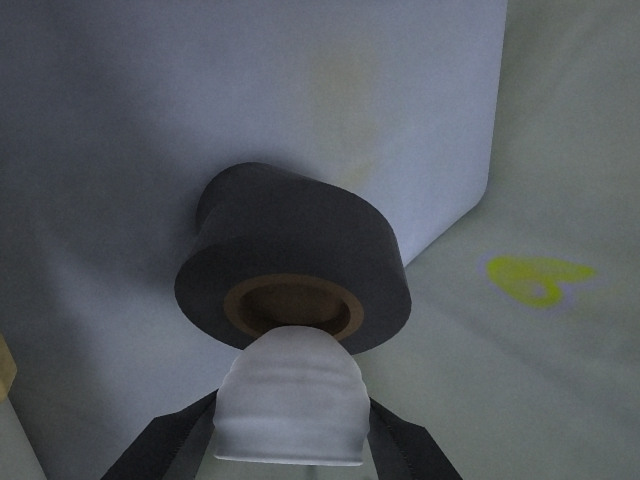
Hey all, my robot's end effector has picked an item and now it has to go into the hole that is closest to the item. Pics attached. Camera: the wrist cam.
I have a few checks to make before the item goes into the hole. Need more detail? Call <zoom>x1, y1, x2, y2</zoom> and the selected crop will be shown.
<zoom>180, 230, 430, 480</zoom>
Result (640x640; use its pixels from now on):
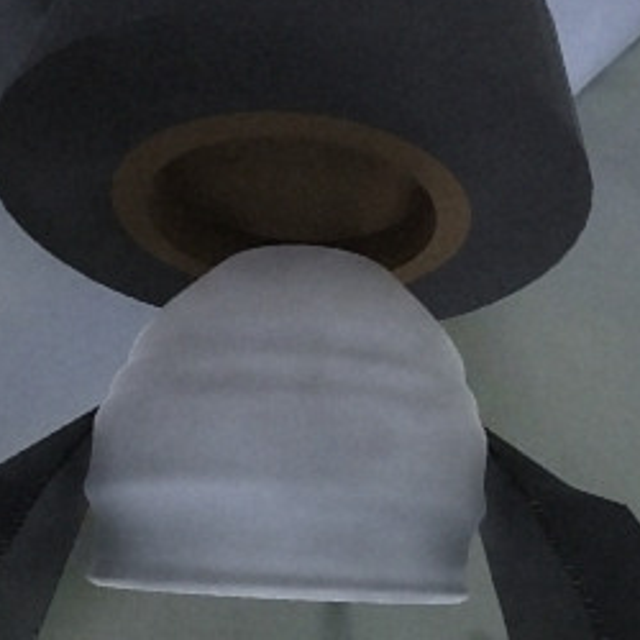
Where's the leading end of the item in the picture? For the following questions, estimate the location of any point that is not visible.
(306, 274)
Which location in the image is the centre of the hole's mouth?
(292, 221)
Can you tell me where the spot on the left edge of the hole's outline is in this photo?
(146, 208)
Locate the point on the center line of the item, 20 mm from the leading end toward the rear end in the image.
(296, 396)
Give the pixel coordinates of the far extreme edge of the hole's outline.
(286, 284)
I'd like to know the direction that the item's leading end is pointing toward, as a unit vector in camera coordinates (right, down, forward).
[0.04, -0.78, 0.63]
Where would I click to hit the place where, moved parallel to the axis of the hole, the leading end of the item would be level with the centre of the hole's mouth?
(311, 225)
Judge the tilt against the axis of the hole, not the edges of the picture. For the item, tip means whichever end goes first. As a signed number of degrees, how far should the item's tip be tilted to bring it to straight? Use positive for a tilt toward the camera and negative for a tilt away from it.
-6°
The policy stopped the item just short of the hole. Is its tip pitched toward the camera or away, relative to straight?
Its tip is pitched toward the camera.
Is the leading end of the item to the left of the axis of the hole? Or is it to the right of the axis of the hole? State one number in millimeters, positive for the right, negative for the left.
4
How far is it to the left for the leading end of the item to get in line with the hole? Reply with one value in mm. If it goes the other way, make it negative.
4
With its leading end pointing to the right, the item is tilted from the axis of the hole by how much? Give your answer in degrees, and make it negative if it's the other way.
0
